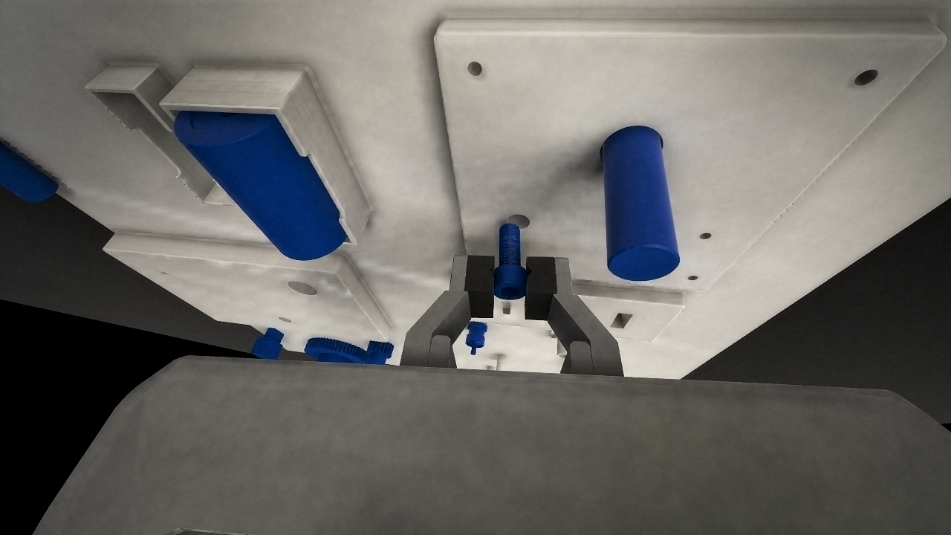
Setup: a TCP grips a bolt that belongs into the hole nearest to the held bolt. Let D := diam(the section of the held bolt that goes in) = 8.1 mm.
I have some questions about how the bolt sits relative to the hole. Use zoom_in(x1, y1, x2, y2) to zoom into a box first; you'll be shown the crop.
zoom_in(460, 180, 590, 310)
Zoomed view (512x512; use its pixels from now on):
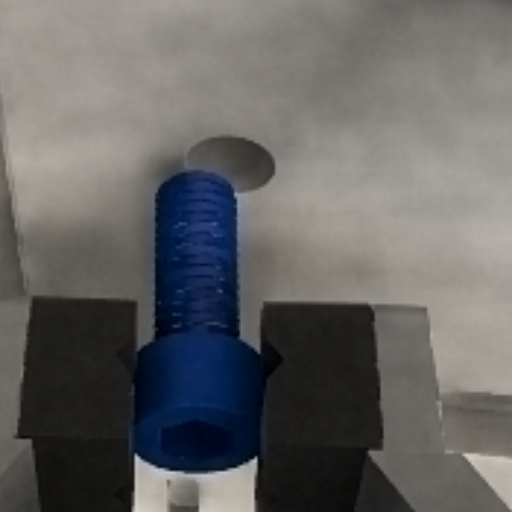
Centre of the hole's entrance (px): [229, 166]
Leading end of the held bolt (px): [196, 196]
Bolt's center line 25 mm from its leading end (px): [196, 411]
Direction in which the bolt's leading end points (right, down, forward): [0.05, -0.84, 0.54]
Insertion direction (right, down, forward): [0.15, -0.84, 0.52]
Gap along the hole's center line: 3.6 mm
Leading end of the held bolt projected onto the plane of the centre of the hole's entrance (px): [199, 168]
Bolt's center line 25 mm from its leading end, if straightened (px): [167, 412]

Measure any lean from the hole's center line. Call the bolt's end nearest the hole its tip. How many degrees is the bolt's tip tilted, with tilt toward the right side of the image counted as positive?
-6°

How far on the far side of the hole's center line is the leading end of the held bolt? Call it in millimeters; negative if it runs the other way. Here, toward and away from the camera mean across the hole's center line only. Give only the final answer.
0.8

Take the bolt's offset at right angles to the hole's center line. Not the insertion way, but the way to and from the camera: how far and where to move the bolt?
0.8 mm closer to the camera

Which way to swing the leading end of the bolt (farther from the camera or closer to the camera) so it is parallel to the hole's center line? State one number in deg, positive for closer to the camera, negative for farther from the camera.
1
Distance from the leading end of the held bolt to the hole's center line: 3.1 mm
